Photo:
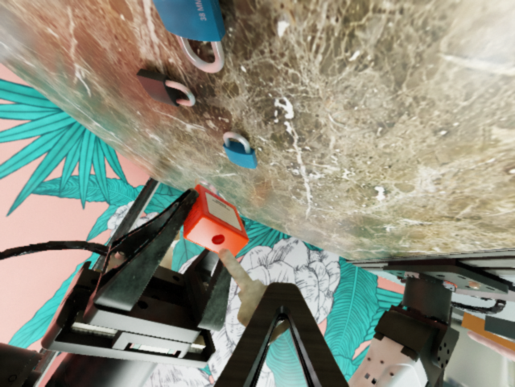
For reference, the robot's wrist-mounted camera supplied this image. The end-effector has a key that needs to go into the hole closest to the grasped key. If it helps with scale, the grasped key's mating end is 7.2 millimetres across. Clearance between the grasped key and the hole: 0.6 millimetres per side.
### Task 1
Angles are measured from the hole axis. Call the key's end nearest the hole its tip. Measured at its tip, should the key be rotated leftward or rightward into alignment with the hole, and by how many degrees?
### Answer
Rightward, 17.7°
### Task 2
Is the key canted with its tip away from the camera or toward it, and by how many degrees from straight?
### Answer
Tip toward the camera, 6.0°
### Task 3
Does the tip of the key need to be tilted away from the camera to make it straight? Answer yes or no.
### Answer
yes
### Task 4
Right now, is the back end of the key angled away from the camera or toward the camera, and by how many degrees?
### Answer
Away from the camera, 6.0 degrees
